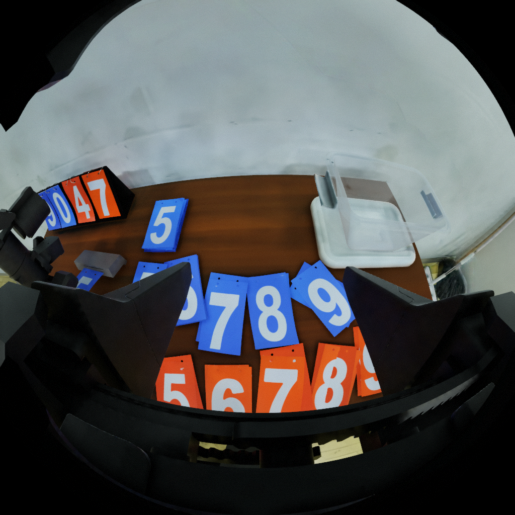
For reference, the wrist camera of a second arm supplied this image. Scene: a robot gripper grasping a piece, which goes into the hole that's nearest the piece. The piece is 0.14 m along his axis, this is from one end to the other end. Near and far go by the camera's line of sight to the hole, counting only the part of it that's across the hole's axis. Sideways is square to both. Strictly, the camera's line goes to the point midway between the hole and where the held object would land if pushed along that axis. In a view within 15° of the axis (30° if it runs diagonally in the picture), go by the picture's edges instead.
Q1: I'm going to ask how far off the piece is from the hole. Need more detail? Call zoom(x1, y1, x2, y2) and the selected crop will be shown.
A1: zoom(40, 240, 140, 340)
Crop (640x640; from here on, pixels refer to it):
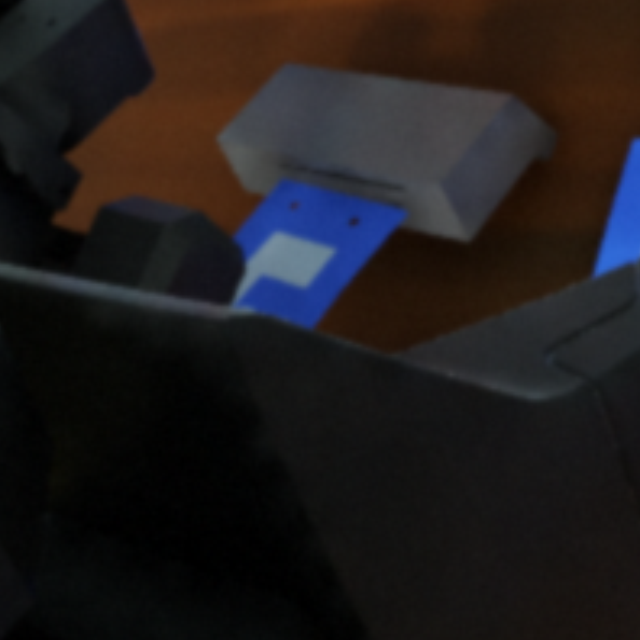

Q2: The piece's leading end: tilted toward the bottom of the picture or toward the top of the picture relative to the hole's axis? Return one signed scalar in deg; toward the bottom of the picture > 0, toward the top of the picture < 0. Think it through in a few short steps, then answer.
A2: Leading end at (342, 192)
50 mm back along its center line: (263, 290)
If it were straight, that would be at (264, 291)
The difference has a component of 1.1 px toward the top of the picture
At about 2.84 px/mm, that's 1.1 / 2.84 = 0.4 mm
Its rear end leans asin(0.4 / 50) = 0° that way
Answer: 0

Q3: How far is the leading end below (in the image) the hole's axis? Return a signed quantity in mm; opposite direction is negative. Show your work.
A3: Leading end at (342, 192), hole at (337, 175)
Gap along the axis ≈ 2.3 mm
Pushed straight in, it lands at (345, 187)
Its miss has a component of 14.0 px toward the bottom of the picture
Scale that way ≈ 2.69 px/mm
Offset = 14.0 / 2.69 = 5.2 mm
Answer: 5.2
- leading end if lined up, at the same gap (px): (334, 180)
